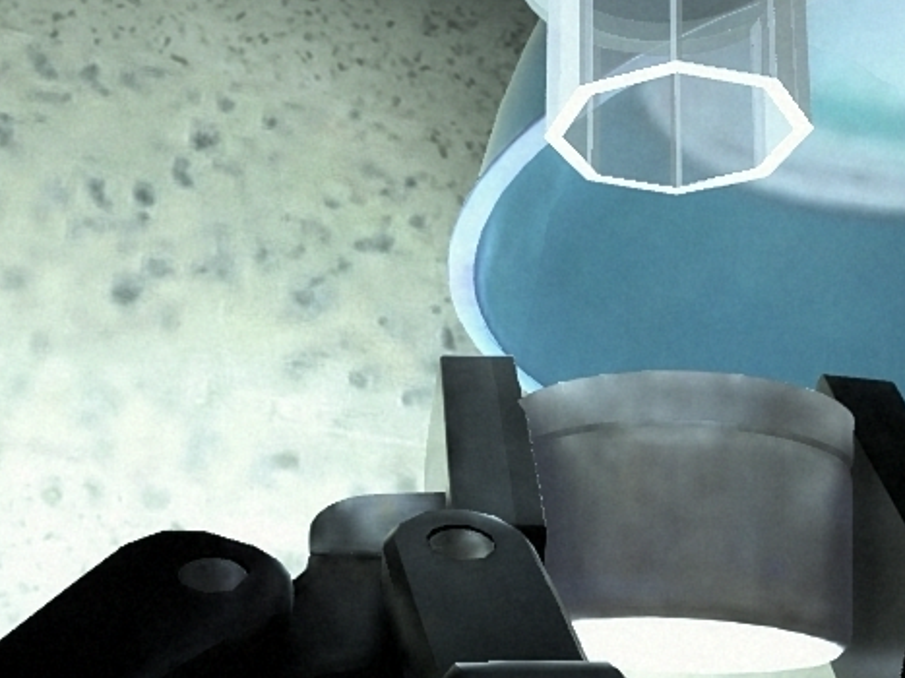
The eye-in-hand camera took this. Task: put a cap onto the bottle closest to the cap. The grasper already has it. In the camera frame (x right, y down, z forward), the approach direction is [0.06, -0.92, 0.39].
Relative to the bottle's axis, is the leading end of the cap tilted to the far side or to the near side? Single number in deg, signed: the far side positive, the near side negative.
-6.7

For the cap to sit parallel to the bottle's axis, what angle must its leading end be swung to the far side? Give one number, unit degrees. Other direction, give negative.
6.7

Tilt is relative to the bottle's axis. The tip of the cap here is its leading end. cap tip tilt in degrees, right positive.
1.5

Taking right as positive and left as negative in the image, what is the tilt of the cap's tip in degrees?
1.5°

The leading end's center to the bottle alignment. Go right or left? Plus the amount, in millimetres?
Right, 0.4 mm

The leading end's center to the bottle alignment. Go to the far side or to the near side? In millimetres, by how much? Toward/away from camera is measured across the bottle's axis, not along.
Far side, 2.2 mm

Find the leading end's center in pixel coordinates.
[677, 414]

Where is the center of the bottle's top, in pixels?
[676, 133]

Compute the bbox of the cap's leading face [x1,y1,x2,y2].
[508, 369, 852, 453]

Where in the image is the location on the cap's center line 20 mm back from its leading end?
[675, 627]

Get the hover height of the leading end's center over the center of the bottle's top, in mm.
31.7 mm

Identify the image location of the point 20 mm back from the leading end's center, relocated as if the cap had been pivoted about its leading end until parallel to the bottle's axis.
[681, 623]

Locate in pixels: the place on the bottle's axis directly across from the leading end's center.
[682, 423]

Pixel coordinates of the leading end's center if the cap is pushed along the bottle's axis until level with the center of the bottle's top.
[672, 123]
